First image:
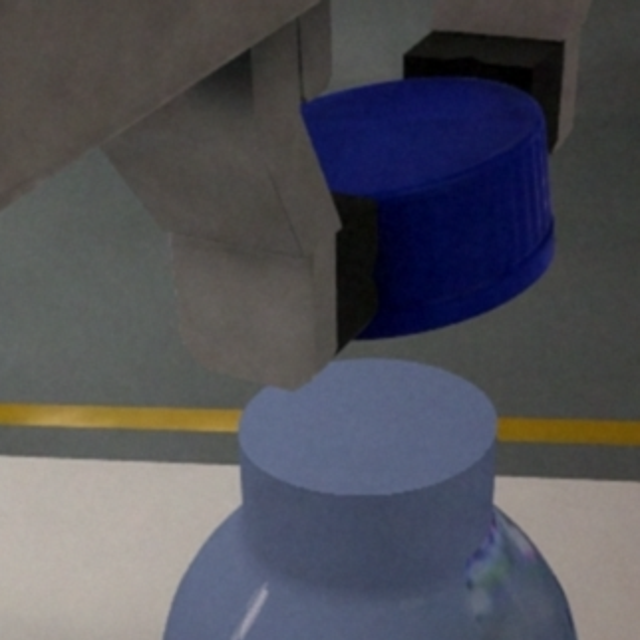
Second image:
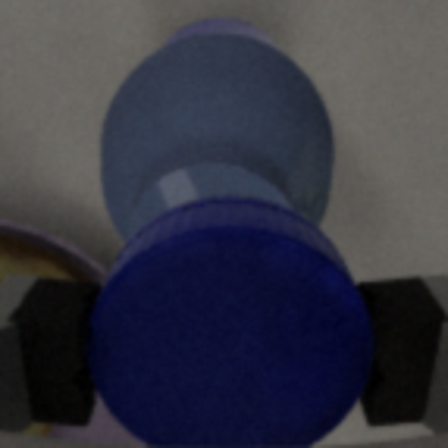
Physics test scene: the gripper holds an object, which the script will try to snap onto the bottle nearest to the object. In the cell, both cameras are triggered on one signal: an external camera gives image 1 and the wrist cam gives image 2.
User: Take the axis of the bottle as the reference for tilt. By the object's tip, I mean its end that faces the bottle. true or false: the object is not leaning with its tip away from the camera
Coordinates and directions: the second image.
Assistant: false

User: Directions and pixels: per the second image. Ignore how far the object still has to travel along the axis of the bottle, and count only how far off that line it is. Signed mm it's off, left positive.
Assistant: -2.3 mm

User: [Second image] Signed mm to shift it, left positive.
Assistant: 2.3 mm

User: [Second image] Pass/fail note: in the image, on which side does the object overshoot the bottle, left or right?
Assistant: Right

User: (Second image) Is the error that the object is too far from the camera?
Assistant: Yes
